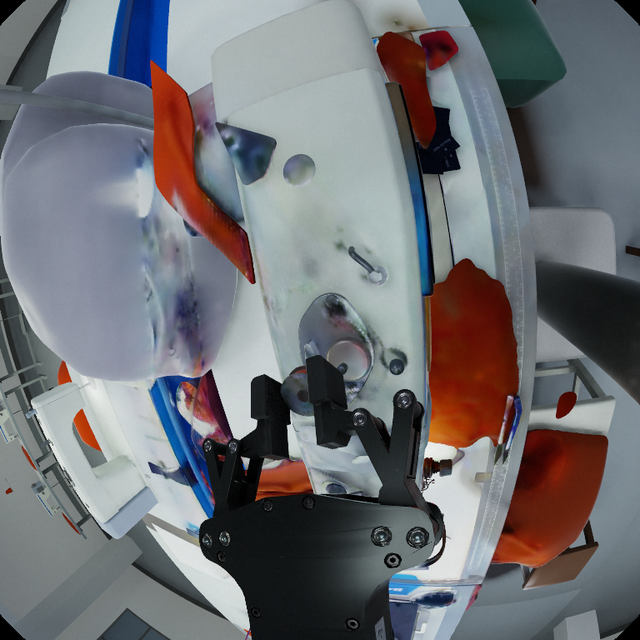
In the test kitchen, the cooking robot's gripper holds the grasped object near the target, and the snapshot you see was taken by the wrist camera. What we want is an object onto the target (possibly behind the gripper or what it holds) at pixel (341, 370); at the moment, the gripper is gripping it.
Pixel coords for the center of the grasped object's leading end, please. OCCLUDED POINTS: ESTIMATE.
(310, 386)
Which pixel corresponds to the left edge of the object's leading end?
(287, 383)
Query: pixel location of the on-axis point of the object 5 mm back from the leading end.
(306, 391)
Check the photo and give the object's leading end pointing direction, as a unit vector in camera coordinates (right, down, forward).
[0.25, -0.28, 0.93]
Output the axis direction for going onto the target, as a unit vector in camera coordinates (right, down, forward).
[0.32, -0.26, 0.91]
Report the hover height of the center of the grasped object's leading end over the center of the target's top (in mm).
34.9 mm
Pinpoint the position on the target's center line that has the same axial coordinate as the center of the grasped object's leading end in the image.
(320, 401)
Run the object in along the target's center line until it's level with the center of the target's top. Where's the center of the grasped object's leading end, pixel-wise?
(332, 357)
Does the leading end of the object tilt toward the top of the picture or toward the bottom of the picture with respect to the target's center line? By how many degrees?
Up, 1.2°
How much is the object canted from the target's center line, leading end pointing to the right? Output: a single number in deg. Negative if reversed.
-4.4
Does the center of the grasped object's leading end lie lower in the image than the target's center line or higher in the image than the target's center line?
Higher
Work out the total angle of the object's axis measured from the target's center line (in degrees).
4.5°
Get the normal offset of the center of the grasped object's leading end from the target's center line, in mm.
8.7 mm
